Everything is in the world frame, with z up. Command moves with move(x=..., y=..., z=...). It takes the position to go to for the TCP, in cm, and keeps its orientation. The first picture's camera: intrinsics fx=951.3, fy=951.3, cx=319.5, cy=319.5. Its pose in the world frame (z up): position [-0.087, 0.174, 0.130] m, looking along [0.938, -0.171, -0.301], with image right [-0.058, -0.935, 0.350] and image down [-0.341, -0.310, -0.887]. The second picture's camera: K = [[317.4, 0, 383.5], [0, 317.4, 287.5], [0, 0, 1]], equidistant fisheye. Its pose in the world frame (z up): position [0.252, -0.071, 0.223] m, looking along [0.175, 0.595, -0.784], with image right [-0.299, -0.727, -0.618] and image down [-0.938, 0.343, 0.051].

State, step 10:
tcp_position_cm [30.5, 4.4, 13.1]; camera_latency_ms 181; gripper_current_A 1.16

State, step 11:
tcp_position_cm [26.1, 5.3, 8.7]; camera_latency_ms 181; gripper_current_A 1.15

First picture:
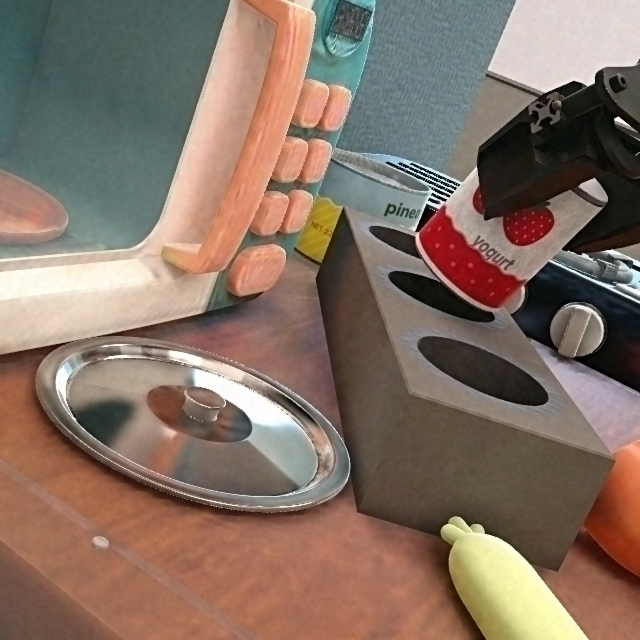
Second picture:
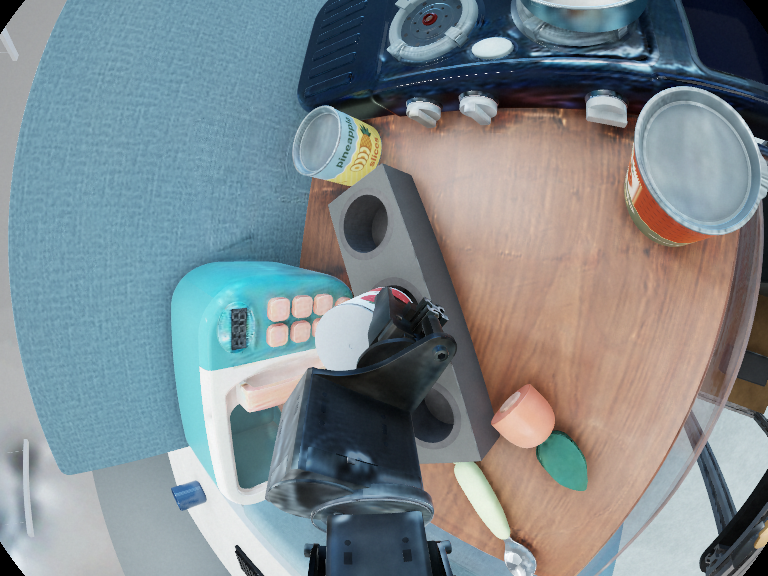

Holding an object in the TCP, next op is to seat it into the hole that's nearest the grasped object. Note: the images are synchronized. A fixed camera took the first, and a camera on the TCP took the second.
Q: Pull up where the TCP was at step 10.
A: [30.5, 4.4, 13.1]
